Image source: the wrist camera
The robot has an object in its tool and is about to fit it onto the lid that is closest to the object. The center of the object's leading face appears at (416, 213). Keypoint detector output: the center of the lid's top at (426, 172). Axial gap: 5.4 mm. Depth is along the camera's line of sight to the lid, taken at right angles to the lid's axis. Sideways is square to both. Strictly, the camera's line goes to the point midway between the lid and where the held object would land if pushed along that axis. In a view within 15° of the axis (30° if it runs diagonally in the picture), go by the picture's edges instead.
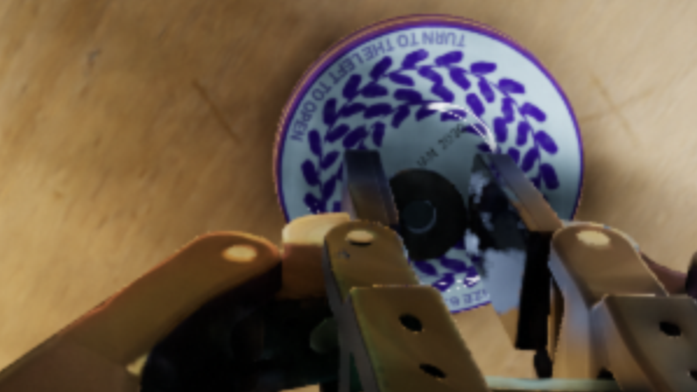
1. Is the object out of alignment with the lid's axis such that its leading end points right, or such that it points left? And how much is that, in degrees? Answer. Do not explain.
left, 3°
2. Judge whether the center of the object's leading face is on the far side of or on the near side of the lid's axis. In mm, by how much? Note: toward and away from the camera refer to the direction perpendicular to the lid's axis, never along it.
far side, 6 mm
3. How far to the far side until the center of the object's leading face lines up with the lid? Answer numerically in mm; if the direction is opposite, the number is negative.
-6
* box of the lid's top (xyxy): [308, 54, 547, 282]
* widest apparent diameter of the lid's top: 241 px
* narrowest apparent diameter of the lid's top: 228 px
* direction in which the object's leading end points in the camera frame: [0.01, -0.19, 0.98]
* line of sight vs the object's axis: 20°
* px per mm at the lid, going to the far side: 4.5
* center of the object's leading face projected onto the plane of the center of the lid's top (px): (414, 204)
